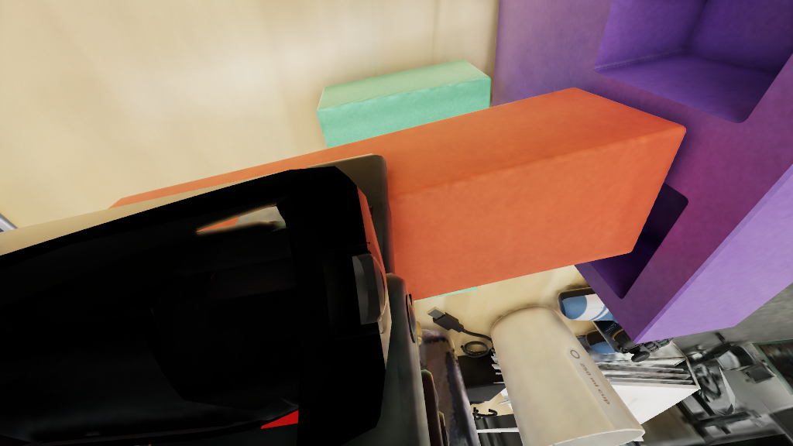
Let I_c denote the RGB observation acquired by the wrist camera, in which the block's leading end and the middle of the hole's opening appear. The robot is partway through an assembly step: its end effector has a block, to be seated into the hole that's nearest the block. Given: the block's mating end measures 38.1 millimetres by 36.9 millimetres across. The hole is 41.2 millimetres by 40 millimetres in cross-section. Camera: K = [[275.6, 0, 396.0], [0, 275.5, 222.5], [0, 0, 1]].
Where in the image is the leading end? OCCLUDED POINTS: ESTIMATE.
(603, 165)

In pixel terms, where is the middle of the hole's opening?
(598, 210)

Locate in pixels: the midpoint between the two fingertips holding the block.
(360, 214)

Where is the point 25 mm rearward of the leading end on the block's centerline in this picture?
(519, 185)

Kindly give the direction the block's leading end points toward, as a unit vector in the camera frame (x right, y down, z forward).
[0.97, -0.23, -0.03]

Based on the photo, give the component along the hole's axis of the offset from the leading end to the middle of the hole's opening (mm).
1.0

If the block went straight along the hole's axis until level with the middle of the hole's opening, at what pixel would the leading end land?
(606, 165)

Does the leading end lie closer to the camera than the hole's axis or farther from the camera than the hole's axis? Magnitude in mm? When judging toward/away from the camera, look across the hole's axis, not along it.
7.0 mm closer

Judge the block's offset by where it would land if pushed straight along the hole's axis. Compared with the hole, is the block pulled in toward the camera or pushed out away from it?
Pulled in

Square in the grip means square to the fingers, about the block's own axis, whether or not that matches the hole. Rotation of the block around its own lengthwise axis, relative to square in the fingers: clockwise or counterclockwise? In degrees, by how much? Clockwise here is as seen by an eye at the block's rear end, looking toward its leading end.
7 deg counterclockwise

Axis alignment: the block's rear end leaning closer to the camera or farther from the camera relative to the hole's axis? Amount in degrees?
0 deg

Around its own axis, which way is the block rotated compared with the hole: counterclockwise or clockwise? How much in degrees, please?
3 deg counterclockwise

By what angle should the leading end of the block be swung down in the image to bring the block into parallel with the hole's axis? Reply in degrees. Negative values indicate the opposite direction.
+2

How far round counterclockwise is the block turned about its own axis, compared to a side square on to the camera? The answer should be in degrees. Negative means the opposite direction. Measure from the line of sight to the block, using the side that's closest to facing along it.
-36
